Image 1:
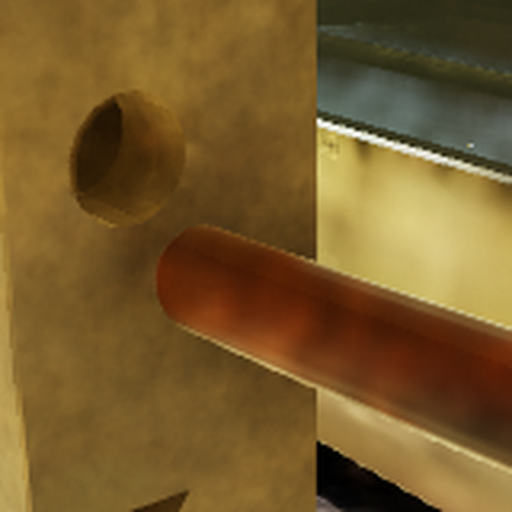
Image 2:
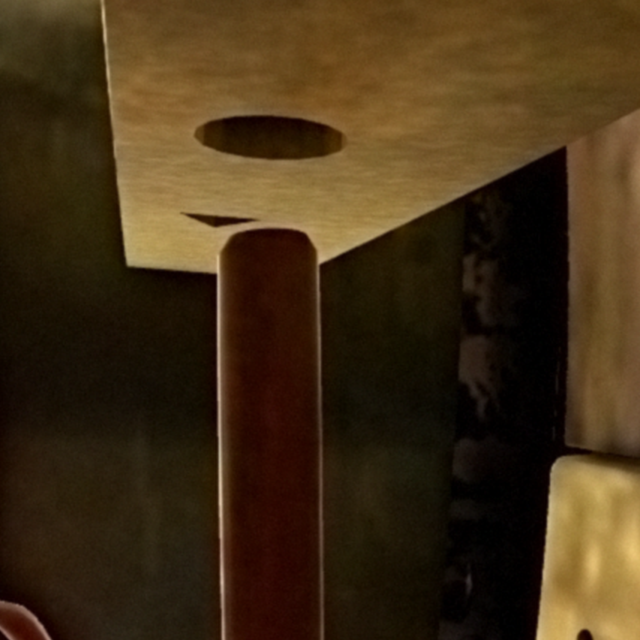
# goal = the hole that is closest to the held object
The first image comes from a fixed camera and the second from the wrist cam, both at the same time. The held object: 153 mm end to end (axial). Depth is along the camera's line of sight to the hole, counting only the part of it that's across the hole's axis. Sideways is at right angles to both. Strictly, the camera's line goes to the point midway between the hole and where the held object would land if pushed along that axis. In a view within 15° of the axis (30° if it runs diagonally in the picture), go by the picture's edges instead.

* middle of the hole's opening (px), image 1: (128, 159)
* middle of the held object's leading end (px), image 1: (186, 270)
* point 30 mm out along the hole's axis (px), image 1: (352, 251)
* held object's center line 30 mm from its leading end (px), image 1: (445, 369)
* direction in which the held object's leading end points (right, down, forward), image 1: [-0.61, -0.10, 0.78]
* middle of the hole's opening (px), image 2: (270, 139)
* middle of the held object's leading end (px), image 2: (268, 235)
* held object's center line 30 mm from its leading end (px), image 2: (272, 574)
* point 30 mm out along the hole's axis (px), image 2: (248, 527)
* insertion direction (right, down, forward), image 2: [0.05, -0.98, 0.17]
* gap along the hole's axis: 6.1 mm
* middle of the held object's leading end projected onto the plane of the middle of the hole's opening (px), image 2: (272, 167)
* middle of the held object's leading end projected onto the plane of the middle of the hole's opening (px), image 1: (149, 251)
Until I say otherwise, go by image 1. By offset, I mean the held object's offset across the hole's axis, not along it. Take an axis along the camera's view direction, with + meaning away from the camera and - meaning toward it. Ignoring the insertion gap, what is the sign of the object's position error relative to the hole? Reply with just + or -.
+
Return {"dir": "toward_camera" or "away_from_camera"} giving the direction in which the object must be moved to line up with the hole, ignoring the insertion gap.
{"dir": "toward_camera"}
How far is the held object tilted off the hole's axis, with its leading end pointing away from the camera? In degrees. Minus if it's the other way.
-2
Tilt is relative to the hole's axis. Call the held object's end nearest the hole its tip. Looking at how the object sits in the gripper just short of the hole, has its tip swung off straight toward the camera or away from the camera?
Its tip has swung 2° toward the camera.
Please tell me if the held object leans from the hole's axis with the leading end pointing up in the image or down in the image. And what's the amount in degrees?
down, 4°
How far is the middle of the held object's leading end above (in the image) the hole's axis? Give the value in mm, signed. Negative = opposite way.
-6.7
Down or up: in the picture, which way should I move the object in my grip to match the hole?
up
